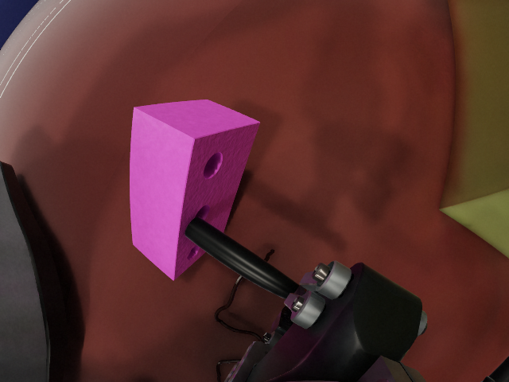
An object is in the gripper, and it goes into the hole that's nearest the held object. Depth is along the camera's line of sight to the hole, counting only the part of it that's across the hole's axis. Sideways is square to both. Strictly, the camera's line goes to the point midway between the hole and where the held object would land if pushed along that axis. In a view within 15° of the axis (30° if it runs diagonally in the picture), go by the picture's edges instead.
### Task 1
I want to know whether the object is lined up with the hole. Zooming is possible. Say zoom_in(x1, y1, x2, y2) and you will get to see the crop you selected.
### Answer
zoom_in(160, 180, 290, 310)
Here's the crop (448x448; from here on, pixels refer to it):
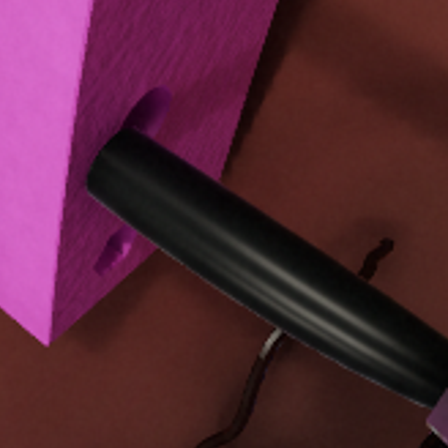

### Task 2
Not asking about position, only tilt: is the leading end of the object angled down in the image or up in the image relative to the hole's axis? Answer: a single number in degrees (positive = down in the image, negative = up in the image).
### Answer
0

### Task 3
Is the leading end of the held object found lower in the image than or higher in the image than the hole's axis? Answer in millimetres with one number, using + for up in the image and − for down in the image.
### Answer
-11.6

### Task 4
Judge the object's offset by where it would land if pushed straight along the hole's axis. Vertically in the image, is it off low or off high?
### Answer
Low

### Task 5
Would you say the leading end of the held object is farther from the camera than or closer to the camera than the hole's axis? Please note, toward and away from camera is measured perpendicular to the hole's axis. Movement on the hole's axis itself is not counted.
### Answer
closer

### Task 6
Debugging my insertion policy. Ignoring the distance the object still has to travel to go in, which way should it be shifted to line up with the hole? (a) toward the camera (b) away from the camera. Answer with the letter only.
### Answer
b

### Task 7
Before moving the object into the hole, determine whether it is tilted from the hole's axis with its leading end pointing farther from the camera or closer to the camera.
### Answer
closer

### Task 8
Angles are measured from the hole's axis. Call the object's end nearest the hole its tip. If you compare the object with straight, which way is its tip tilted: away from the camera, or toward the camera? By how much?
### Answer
Toward the camera, 3 degrees

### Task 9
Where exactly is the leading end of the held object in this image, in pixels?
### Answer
x=110, y=159

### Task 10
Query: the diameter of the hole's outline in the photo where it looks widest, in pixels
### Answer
89

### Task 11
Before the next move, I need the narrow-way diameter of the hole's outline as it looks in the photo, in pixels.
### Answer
34

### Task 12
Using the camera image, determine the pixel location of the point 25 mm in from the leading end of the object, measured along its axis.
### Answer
x=195, y=219

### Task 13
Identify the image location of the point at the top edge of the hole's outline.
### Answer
x=168, y=87

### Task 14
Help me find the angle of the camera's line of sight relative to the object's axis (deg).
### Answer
70

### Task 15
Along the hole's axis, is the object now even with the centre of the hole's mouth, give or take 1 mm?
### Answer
yes

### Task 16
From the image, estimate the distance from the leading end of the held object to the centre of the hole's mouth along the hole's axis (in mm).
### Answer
0.7

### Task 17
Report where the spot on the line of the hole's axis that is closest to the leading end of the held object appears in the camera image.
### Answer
x=145, y=125

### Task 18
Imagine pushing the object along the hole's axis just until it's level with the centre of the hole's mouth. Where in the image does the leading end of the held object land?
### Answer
x=108, y=157
